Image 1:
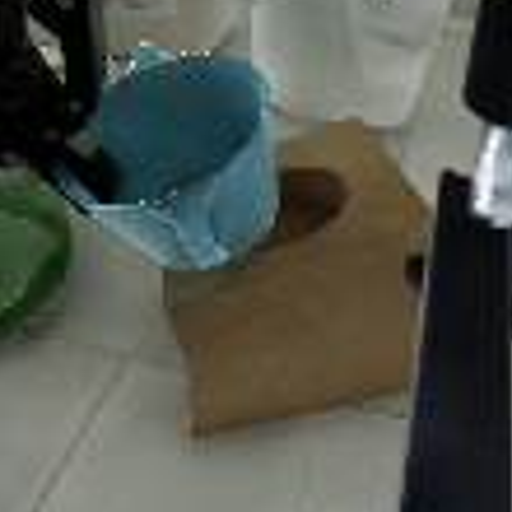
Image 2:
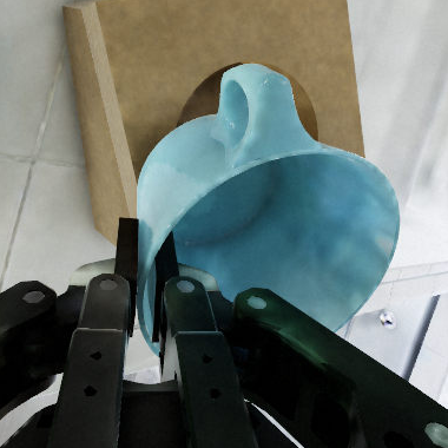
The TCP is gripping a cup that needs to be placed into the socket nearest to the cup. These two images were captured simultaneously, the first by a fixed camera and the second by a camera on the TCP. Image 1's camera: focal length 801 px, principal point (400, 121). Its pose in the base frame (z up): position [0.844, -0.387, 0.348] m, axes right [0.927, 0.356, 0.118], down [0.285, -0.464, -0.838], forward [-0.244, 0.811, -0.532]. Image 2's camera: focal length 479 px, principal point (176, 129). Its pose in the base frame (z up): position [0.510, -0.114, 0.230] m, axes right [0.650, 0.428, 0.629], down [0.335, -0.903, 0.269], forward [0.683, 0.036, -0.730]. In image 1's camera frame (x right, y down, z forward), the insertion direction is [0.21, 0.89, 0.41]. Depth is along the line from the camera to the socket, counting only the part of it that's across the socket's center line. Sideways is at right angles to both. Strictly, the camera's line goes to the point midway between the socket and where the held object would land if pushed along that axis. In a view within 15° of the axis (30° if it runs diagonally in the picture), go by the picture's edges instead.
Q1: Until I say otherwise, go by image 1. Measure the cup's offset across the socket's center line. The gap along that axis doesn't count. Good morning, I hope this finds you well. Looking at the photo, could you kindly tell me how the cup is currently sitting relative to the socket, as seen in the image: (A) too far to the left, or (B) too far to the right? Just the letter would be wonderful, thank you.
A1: A
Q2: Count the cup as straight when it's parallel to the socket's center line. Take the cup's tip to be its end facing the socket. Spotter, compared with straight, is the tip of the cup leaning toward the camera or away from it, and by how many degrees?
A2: Away from the camera, 17°
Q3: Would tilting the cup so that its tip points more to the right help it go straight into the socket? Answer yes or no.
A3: no
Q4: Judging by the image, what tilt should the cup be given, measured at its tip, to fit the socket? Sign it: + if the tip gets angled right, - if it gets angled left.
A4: -6°
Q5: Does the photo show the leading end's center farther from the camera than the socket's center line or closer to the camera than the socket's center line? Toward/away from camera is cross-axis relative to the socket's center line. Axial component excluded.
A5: Closer
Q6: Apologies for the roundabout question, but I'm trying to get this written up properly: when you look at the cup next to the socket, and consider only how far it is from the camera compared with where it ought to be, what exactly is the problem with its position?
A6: It's too close to the camera
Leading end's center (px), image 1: (213, 216)
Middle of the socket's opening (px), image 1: (273, 207)
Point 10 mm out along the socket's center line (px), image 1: (267, 190)
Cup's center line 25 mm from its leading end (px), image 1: (194, 183)
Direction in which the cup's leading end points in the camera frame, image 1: [0.21, 0.71, 0.68]
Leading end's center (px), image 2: (208, 179)
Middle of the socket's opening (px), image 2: (250, 145)
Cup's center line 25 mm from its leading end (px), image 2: (230, 211)
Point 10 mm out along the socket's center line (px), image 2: (260, 148)
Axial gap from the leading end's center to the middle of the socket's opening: 9.6 mm
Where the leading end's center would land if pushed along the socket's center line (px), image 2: (199, 174)
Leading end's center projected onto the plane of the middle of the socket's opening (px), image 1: (219, 232)
